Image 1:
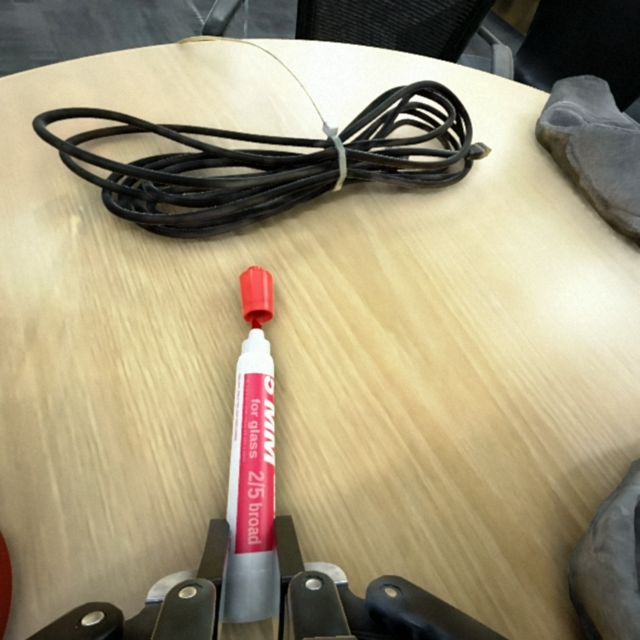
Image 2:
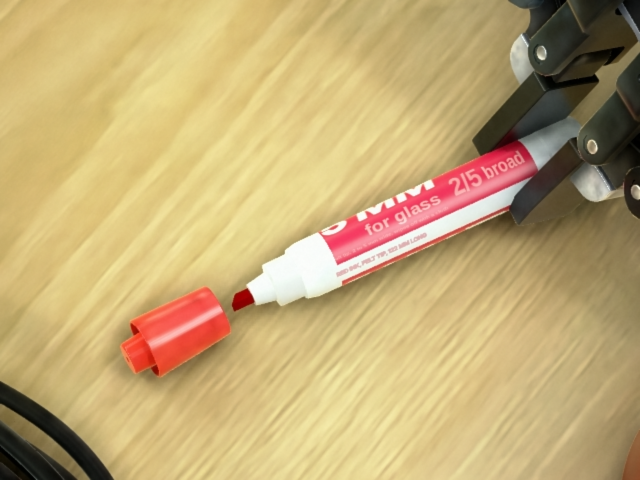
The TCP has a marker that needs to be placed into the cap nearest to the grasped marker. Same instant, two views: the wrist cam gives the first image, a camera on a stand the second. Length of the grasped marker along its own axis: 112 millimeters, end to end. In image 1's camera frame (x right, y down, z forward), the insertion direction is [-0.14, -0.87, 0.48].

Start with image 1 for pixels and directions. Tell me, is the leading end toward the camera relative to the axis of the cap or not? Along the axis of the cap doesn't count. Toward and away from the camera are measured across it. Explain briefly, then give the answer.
Image 1: leading end at (255, 320), cap at (258, 316)
Image 2: leading end at (231, 306), cap at (217, 309)
Let g be the gap along the axis, d the offset away from image 1's camera, and s the offset to the right in image 1
s ≈ -1.5 mm
In image 1 it looks 1.7 mm out along the axis: 0.86 g + 0.51 d = 1.7
In image 2 it looks 3.8 mm out along the axis: 0.99 g - 0.16 d - 0.04 s = 3.8
Solving: g = 3.4 mm, d = -2.4 mm
=> yes
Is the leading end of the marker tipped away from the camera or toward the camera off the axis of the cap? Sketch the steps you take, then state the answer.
If it were straight, the marker would be seen about 60° from end-on
It's seen about 58° from end-on
Its tail end leans 60 - 58 = 2° toward the camera, so its leading end points away from the camera
=> away
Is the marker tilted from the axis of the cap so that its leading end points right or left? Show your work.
Leading end at (255, 320)
50 mm back along its center line: (252, 423)
If it were straight, that would be at (262, 423)
The difference has a component of 9.9 px left
At about 2.45 px/mm, that's 9.9 / 2.45 = 4.0 mm
Its tail end leans asin(4.0 / 50) = 5° that way, so its leading end points right
=> right
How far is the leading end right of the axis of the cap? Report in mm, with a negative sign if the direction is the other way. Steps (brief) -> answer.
Leading end at (255, 320), cap at (258, 316)
Gap along the axis ≈ 3.4 mm
Pushed straight in, it lands at (255, 314)
Its miss has a component of 3.2 px left
Scale that way ≈ 2.05 px/mm
Offset = 3.2 / 2.05 = 1.6 mm
=> -1.6
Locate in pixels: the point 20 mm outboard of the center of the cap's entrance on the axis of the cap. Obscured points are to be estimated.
(260, 353)
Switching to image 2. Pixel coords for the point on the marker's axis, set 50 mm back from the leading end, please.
(390, 233)
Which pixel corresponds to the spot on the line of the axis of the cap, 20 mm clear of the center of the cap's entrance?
(279, 276)
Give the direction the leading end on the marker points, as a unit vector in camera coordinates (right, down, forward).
[-0.90, 0.41, -0.17]
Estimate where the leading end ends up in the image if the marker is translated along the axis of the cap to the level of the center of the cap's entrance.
(220, 311)
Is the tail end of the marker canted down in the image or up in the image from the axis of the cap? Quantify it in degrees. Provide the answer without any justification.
down, 4 degrees
